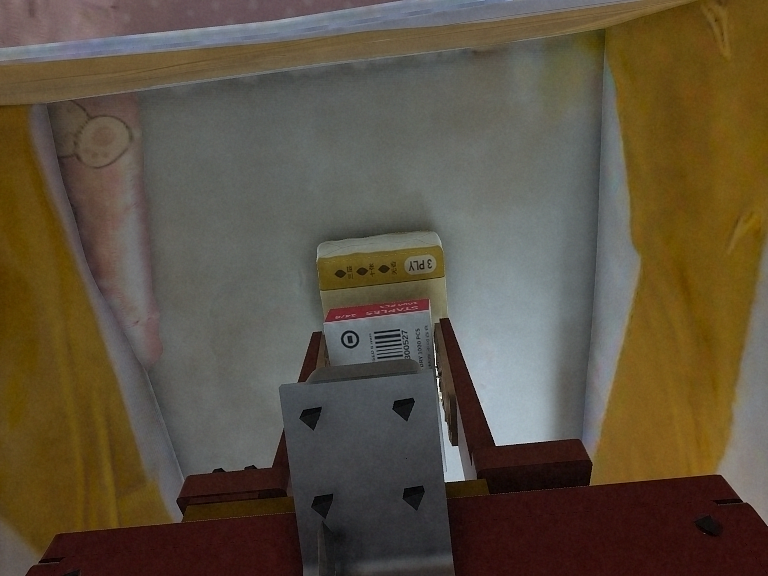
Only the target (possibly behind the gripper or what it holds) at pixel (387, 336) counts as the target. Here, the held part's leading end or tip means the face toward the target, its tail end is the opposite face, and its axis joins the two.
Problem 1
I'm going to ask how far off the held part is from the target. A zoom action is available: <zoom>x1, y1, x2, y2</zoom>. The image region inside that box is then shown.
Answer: <zoom>230, 170, 530, 470</zoom>
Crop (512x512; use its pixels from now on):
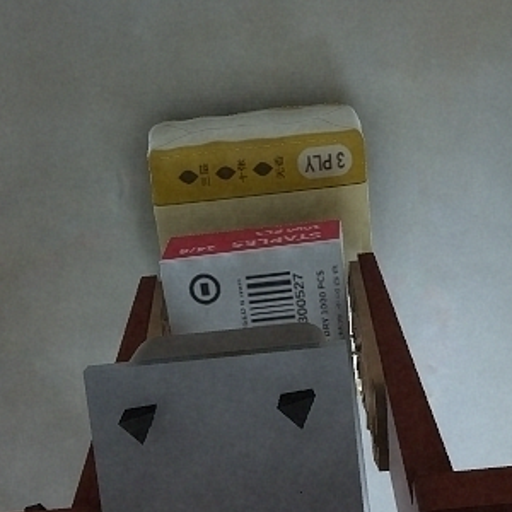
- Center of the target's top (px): (268, 283)
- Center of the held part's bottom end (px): (271, 362)
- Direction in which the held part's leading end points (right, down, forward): [0.01, -0.32, 0.95]
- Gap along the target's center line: 18.8 mm
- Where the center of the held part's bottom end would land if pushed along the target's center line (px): (269, 320)
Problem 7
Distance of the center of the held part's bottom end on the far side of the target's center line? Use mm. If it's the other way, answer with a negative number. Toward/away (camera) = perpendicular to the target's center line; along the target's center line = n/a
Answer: 10.6
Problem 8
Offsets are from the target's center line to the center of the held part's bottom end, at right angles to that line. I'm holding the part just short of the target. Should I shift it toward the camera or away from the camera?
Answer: I should shift it toward the camera.
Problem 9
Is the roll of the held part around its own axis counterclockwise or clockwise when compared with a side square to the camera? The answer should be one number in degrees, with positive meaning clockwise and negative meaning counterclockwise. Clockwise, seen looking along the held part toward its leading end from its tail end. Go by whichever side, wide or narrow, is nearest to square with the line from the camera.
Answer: -6
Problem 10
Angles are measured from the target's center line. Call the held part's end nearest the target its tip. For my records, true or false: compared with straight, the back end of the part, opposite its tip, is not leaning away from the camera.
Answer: True
